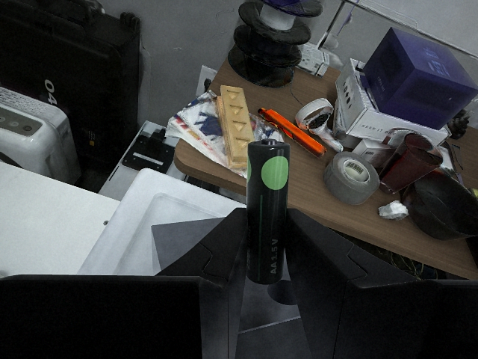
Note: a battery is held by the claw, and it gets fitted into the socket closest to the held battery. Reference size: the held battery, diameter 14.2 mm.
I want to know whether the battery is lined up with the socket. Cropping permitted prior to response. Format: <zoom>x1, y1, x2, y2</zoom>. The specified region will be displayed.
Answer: <zoom>160, 90, 380, 310</zoom>
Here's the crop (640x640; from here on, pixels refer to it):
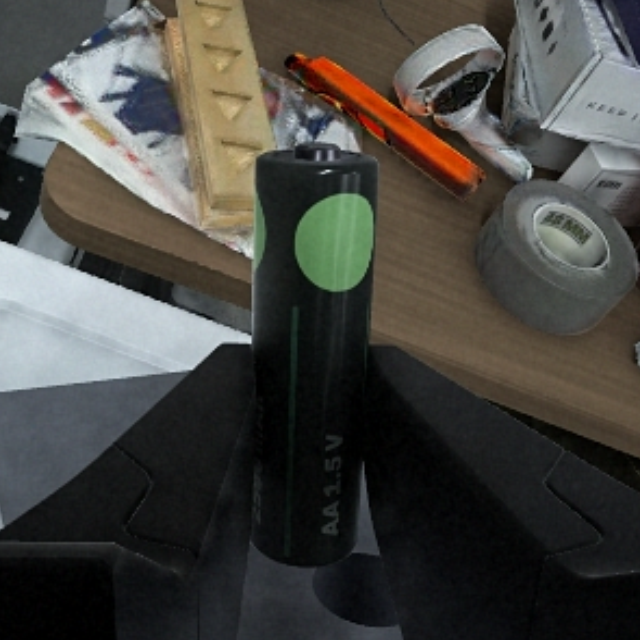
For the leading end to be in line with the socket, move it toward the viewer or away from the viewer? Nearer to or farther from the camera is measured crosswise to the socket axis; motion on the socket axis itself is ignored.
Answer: away
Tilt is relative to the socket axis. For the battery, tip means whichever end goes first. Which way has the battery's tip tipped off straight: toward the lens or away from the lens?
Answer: Toward the lens, by 2°.
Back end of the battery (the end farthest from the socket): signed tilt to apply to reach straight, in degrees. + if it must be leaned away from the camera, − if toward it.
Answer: -2°
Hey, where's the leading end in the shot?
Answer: [302, 538]
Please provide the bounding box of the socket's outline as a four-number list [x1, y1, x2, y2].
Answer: [312, 553, 424, 627]
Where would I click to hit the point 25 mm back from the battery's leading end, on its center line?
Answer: [309, 356]
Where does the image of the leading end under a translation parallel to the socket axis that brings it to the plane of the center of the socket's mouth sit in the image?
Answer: [297, 593]
